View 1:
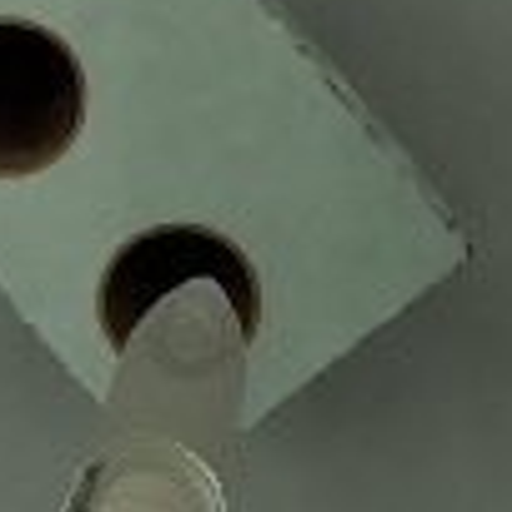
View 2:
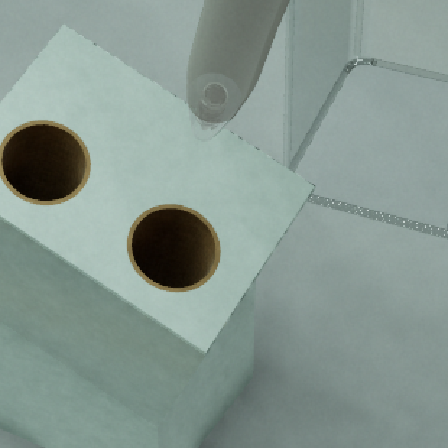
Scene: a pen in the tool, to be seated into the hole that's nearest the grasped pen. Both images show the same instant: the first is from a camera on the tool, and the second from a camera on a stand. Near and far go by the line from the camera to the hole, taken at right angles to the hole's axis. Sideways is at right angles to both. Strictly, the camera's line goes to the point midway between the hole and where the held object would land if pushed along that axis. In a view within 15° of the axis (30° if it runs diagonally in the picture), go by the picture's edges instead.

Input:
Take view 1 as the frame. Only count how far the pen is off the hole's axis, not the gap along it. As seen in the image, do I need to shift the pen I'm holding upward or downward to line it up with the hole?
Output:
downward
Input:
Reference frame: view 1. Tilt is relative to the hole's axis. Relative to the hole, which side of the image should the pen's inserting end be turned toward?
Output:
Left
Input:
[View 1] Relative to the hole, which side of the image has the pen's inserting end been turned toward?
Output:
Right
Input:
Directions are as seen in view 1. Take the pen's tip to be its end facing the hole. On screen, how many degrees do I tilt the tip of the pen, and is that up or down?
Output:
2°, down
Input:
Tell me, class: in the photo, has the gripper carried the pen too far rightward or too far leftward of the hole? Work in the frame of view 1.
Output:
It has carried it too far rightward.
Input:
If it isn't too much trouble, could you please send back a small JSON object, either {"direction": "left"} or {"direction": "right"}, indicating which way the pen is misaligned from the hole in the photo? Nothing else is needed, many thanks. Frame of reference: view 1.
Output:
{"direction": "right"}
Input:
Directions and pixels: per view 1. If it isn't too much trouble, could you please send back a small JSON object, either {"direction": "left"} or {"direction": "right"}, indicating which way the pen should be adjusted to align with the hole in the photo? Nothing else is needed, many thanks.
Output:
{"direction": "left"}
